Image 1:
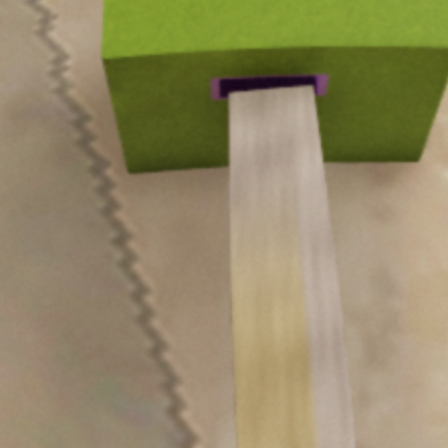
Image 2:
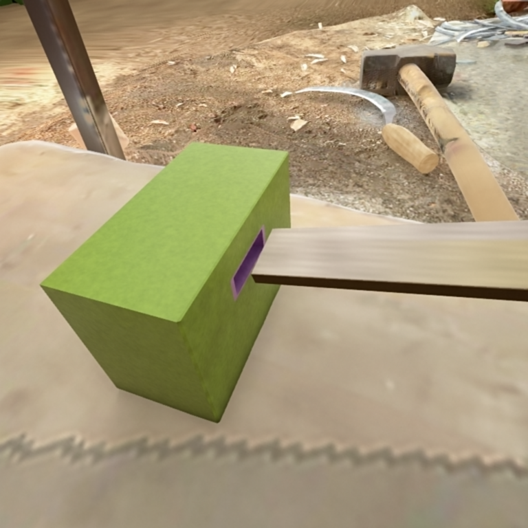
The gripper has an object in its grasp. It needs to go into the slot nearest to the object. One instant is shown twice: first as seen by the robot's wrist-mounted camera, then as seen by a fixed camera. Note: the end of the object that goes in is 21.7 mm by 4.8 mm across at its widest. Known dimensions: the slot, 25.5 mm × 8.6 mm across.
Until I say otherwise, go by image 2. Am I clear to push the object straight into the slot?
No. Swing the object's tail end 9° toward the bottom of the picture and 11° away from the viewer, pivoting on its leading end. Turn it 5° clockwise, as seen from its tail end. Shift the object 2.9 mm toward the bottom of the picture and 2.8 mm away from the viewer. Then guide it straight in.
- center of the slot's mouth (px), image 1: x=269, y=86
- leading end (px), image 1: x=271, y=95
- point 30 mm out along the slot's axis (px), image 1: x=276, y=185
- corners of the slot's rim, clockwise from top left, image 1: x=218, y=79, x=320, y=75, x=317, y=94, x=219, y=98
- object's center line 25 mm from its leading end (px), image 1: x=275, y=164
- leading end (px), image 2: x=264, y=254
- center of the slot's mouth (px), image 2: x=250, y=260
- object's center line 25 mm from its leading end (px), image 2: x=337, y=255
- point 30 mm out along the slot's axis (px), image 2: x=336, y=278
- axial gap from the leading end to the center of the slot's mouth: 5.5 mm
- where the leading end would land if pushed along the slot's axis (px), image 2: x=248, y=251
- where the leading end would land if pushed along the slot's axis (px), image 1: x=270, y=77
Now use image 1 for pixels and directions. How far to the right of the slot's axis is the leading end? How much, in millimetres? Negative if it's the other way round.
0.4
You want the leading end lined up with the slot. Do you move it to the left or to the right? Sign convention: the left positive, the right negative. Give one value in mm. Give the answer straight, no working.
0.4
